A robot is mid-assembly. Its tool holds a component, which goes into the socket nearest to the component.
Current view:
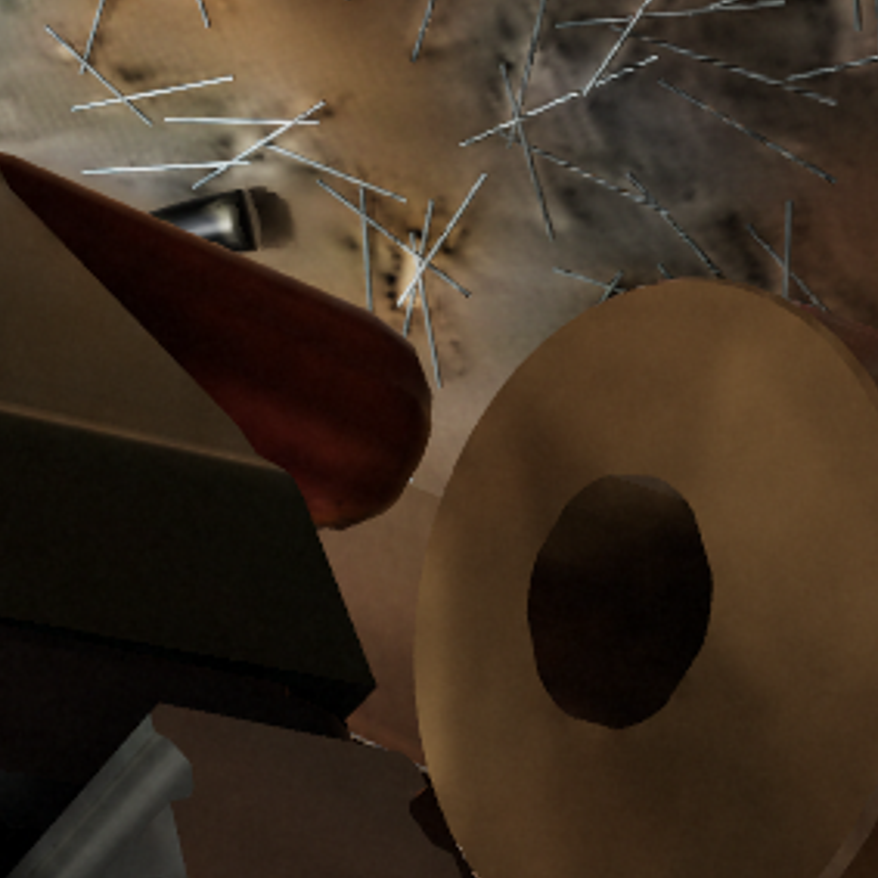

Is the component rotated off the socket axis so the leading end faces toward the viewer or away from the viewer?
toward
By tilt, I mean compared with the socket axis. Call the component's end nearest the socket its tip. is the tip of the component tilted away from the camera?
no
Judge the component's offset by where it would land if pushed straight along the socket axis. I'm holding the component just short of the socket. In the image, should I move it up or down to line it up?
down
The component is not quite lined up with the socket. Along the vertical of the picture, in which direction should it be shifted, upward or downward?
Downward
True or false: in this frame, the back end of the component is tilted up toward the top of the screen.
True
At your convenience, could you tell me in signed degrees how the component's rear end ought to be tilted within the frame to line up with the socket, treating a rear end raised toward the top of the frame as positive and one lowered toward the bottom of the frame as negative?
-6°
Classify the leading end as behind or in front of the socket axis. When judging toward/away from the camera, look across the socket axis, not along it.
behind
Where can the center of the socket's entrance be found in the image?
(612, 596)
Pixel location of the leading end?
(404, 453)
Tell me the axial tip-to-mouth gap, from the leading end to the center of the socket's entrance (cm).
1.8
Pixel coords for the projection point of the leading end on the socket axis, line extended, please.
(424, 534)
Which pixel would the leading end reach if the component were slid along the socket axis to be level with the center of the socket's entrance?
(581, 513)
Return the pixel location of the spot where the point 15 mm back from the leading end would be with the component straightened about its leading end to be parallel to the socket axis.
(249, 401)
